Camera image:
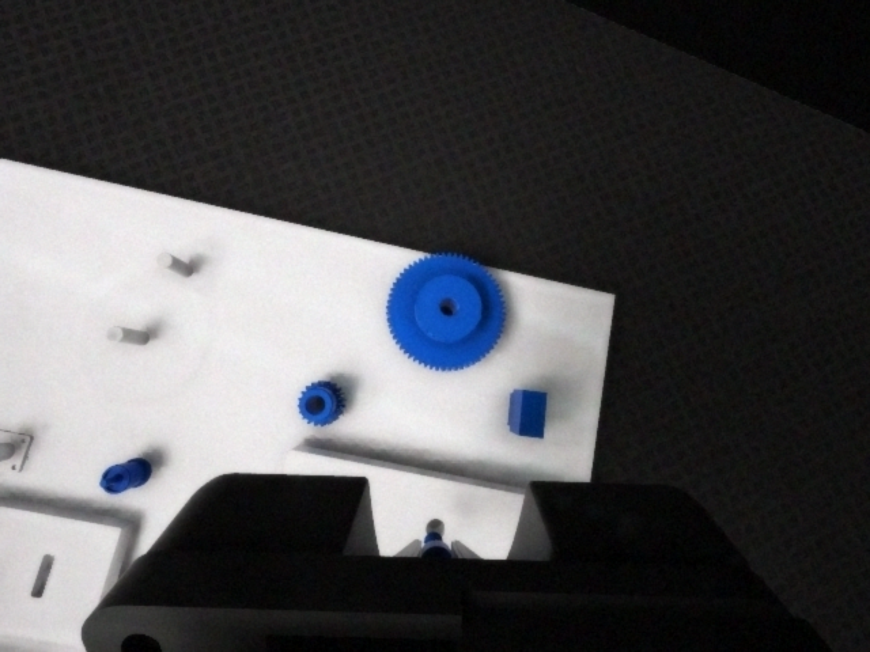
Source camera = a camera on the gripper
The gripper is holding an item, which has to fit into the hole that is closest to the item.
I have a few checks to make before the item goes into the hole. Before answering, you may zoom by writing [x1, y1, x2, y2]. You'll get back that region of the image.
[350, 490, 490, 630]
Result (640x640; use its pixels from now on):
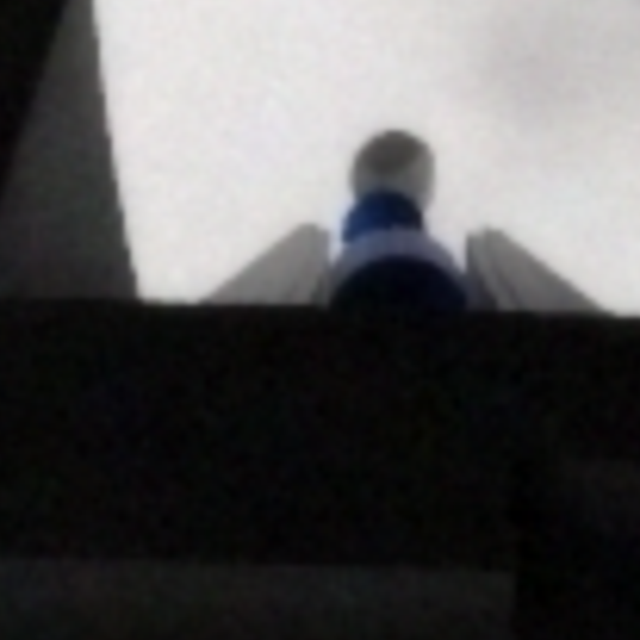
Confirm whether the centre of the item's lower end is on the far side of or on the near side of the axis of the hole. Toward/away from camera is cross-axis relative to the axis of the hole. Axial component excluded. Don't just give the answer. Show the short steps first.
Leading end at (383, 235), hole at (395, 177)
Gap along the axis ≈ 18.6 mm
Pushed straight in, it lands at (370, 161)
Its miss has a component of 22.2 px to the near side
Scale that way ≈ 10.31 px/mm
Offset = 22.2 / 10.31 = 2.2 mm
Answer: Near side
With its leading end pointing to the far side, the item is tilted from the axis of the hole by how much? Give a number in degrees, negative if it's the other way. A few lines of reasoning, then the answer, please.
If it were straight, the item would be seen about 21° from end-on
It's seen about 15° from end-on
Its tail end leans 21 - 15 = 6° to the near side, so its leading end points to the far side
Answer: 6
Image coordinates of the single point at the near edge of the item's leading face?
(374, 188)
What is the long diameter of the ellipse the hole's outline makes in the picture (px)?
94
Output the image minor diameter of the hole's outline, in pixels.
86
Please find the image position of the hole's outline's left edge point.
(352, 188)
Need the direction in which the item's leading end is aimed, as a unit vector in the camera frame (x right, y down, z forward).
[-0.05, 0.24, 0.97]
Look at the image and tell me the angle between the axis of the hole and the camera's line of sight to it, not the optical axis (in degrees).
20
